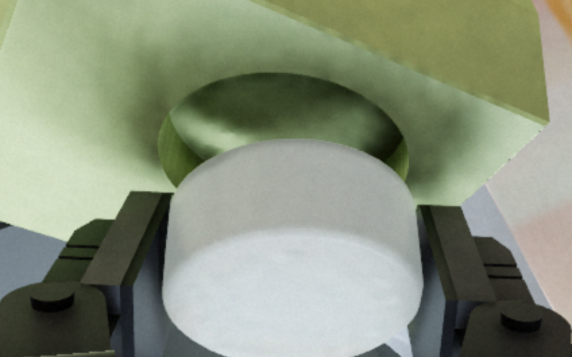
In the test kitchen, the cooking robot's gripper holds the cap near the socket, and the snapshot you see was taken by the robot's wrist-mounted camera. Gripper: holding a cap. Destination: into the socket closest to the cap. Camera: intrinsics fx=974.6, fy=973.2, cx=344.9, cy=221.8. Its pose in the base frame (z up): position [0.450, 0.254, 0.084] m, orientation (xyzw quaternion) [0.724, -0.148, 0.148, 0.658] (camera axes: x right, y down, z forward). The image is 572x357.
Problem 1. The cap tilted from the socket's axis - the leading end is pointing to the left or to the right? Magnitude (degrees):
4.8° left

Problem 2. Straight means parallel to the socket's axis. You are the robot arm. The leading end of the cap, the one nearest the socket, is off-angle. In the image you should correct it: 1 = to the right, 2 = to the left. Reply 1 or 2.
1

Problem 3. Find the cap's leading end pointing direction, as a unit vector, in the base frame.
[0.30, -0.52, -0.80]

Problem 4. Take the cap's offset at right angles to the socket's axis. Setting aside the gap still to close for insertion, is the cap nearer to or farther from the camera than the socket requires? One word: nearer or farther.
farther

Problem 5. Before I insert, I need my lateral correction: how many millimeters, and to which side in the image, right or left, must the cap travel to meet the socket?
2.3 mm, left

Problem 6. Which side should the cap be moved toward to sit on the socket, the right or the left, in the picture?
left

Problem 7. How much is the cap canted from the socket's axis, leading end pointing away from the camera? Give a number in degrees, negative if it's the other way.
+0.8

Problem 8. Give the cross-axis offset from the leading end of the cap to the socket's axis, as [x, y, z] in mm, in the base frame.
[-0.9, 3.2, -2.6]

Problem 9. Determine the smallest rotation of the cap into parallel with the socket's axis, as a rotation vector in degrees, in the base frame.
[-1, -4, 2]

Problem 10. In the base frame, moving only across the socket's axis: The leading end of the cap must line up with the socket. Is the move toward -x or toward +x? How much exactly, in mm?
0.9 mm -x
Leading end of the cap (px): (292, 217)
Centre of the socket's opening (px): (283, 161)
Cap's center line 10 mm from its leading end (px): (293, 269)
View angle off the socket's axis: 50.6°
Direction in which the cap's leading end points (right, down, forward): [-0.04, -0.80, 0.59]
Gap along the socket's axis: 8.3 mm
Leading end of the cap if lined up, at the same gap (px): (279, 202)
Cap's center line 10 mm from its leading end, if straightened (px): (287, 269)
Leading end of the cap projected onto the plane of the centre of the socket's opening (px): (296, 176)
